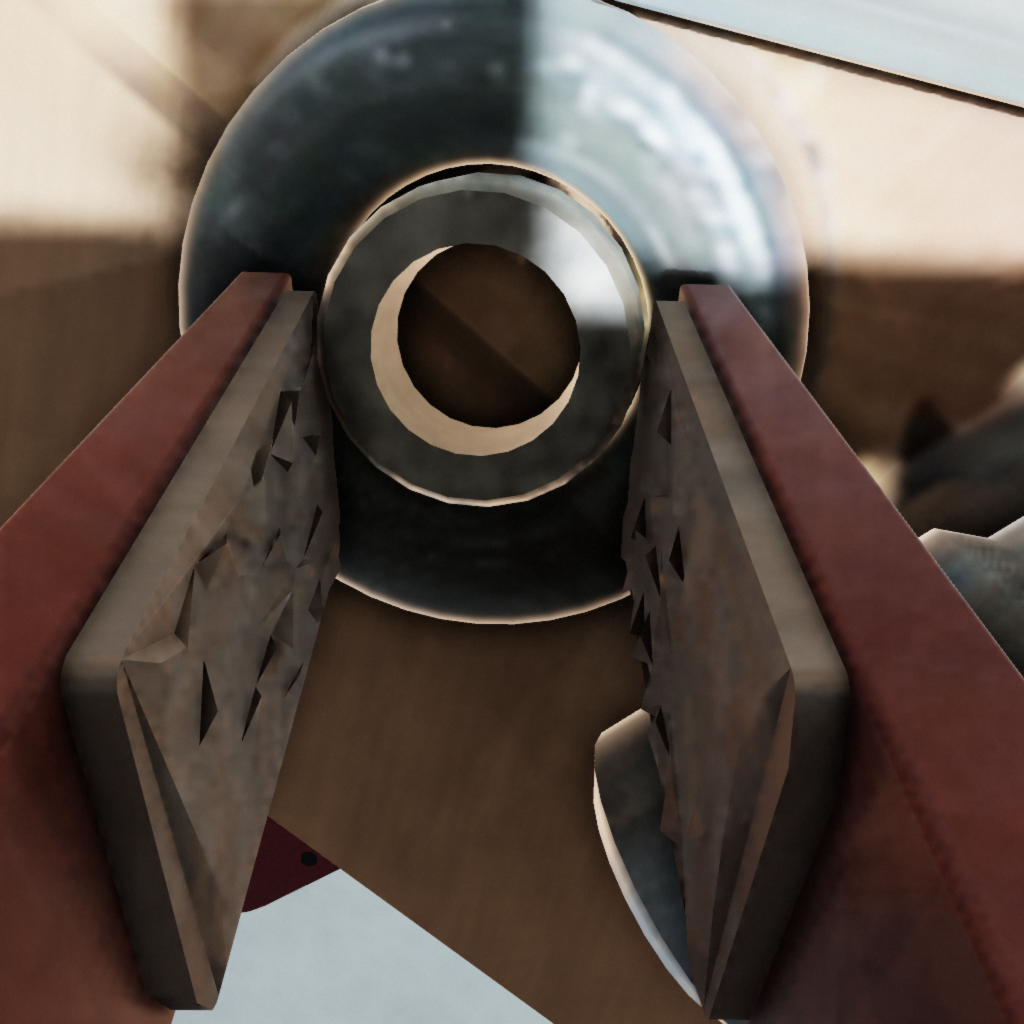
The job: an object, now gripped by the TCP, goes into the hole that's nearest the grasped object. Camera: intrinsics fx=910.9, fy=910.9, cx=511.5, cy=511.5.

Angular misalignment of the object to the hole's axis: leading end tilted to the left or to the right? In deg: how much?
0°
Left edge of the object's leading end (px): (338, 334)

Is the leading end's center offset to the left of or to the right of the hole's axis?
Right

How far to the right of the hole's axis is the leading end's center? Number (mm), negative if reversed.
1.1
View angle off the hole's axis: 11°
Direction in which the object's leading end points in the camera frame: [0.09, -0.32, 0.94]
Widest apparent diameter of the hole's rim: 432 px
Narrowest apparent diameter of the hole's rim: 414 px
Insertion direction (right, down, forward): [0.09, -0.32, 0.94]
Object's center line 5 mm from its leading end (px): (480, 346)

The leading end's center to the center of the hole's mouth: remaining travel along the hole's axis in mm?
Unclear when looking along the axis: about 0 to 7 mm. A side view would help.

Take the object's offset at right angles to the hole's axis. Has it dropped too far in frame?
No

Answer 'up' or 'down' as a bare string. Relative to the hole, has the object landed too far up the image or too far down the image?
up
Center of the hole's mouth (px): (479, 344)
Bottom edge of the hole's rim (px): (481, 543)
